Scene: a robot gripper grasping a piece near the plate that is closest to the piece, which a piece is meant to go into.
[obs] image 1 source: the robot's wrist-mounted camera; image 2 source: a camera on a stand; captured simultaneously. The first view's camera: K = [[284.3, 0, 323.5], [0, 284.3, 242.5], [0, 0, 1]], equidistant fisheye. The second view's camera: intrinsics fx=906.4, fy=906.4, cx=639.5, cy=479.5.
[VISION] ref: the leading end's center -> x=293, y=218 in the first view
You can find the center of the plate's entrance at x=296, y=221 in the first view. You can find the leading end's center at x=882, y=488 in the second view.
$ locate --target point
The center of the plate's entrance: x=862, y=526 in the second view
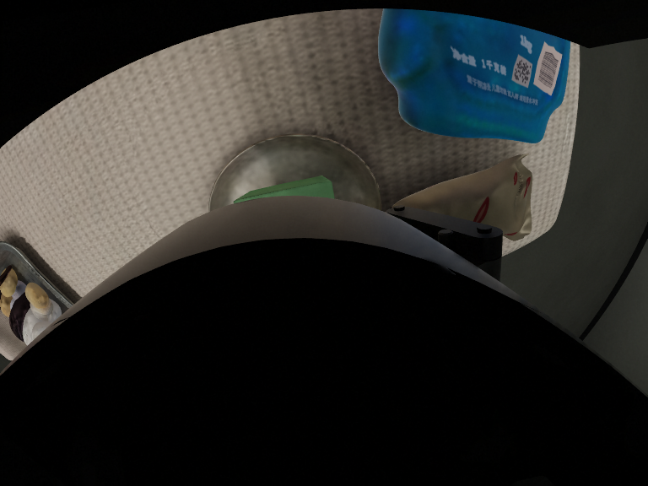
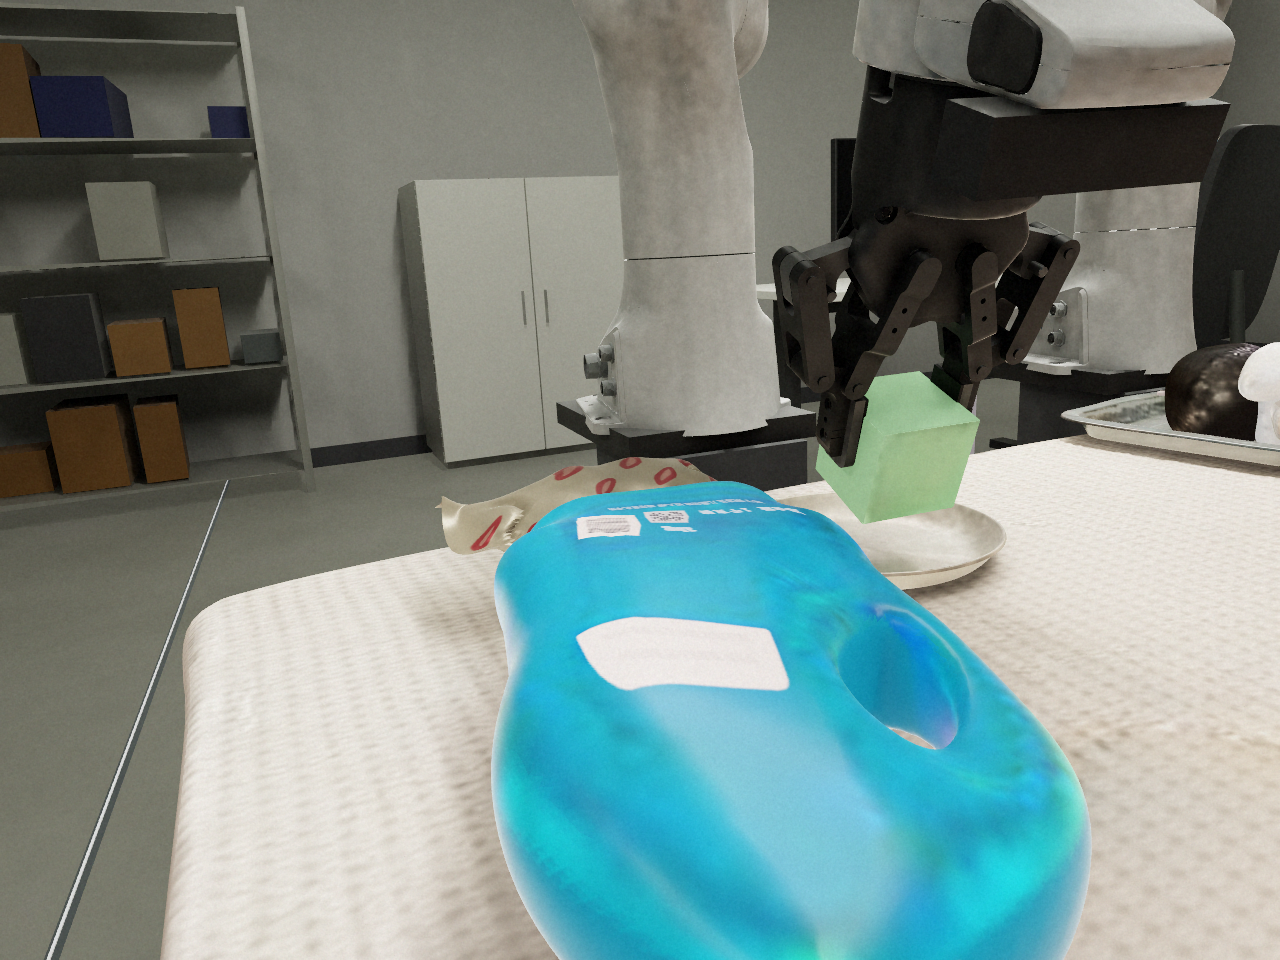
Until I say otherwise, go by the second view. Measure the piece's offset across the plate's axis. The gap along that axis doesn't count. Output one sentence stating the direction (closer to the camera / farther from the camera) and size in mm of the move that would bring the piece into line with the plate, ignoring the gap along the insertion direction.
Move it 16.3 mm farther from the camera.
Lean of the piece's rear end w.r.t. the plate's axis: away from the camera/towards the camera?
towards
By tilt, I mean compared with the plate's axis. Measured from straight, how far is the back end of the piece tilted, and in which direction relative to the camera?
18°, toward the camera
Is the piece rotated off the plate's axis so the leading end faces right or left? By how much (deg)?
9° left
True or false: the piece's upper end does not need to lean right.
true
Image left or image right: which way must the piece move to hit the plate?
Image left
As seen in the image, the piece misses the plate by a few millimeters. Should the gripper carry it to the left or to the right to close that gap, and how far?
To the left, 9.7 mm
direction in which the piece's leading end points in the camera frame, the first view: [-0.10, -0.30, 0.95]
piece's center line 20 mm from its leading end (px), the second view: x=889, y=453
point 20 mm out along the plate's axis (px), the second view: x=862, y=489
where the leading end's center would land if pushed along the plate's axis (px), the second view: x=881, y=536
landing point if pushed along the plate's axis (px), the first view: x=291, y=200
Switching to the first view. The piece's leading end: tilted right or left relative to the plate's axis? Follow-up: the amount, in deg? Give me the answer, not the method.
1° right
